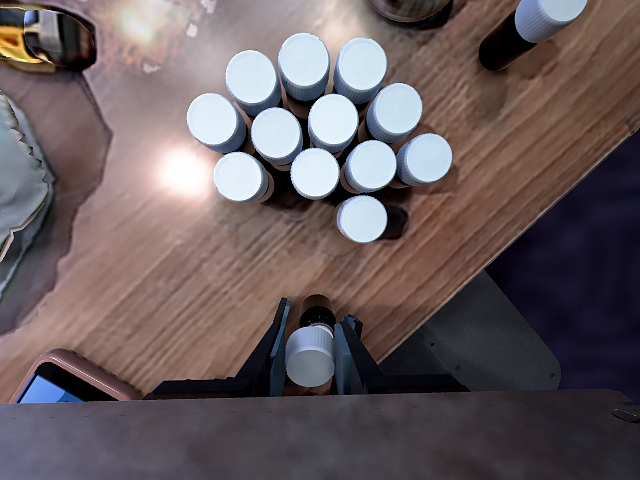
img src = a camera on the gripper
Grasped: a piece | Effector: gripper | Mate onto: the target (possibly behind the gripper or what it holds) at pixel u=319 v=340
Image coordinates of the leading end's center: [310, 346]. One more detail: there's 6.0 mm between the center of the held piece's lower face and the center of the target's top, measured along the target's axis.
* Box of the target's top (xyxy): [304, 327, 333, 354]
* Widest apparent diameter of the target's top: 29 px
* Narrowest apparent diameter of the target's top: 27 px
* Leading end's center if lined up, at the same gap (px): [319, 346]
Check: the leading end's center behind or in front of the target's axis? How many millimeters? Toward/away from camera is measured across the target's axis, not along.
0 mm
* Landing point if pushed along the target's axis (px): [310, 340]
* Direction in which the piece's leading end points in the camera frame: [-0.03, -0.34, 0.94]
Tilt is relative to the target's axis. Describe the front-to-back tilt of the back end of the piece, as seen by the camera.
Leaning away from the camera
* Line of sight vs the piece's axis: 42°
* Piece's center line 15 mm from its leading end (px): [310, 367]
